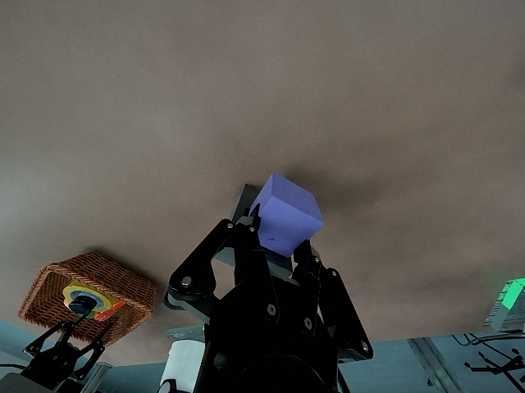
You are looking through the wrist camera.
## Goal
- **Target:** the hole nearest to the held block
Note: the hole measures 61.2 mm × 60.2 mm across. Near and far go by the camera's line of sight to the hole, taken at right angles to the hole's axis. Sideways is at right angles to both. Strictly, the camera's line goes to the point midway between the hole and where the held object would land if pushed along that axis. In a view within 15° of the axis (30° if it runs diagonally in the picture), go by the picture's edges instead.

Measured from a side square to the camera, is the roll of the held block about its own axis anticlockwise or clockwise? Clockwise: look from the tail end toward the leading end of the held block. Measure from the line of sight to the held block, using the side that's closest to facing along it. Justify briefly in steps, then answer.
Across its leading end, its midline runs from (246, 220) to (287, 239)
Square to the camera, that would run from (250, 215) to (286, 246)
So it's rolled about 23° anticlockwise
Answer: anticlockwise

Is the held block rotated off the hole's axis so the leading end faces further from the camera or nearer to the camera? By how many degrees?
further, 5 degrees
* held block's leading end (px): (267, 230)
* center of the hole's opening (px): (263, 230)
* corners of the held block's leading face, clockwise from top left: (250, 206), (286, 224), (288, 258), (242, 237)
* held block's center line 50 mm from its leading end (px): (290, 202)
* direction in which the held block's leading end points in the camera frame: [-0.49, 0.73, 0.48]
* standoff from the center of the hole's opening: 4.1 mm
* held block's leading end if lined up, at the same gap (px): (264, 228)
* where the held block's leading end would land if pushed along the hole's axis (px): (265, 232)
